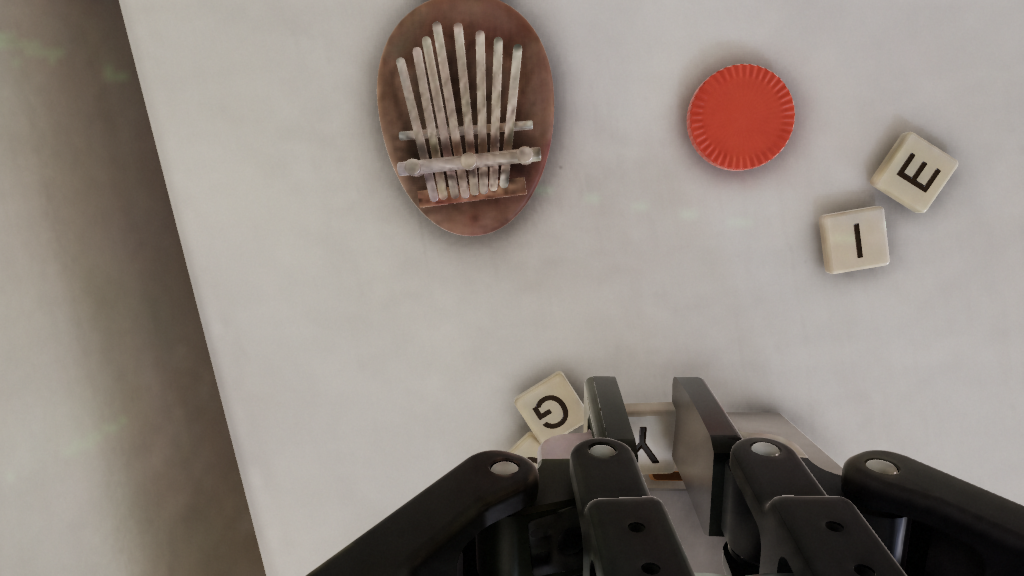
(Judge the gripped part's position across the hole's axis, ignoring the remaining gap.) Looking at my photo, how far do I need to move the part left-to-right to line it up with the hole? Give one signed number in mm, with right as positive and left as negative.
+14 mm
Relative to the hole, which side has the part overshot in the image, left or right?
Left
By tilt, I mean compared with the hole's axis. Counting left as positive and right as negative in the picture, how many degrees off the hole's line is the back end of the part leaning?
-3°
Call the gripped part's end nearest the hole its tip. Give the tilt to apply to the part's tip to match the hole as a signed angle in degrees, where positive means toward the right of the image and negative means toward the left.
+3°
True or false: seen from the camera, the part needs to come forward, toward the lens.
False
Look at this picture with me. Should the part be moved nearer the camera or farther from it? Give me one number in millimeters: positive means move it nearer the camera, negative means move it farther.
-4 mm
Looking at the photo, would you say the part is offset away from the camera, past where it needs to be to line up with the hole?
No
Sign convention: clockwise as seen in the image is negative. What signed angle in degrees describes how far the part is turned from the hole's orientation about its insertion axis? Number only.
5
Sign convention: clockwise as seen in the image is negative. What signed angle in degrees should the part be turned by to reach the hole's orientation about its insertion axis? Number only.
-5
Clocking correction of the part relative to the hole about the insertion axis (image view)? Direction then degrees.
CW 5 deg
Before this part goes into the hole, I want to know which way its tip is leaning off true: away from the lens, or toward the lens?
Away from the lens
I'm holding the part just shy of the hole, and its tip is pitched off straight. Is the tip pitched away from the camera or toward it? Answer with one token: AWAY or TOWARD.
AWAY
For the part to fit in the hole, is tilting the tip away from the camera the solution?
No
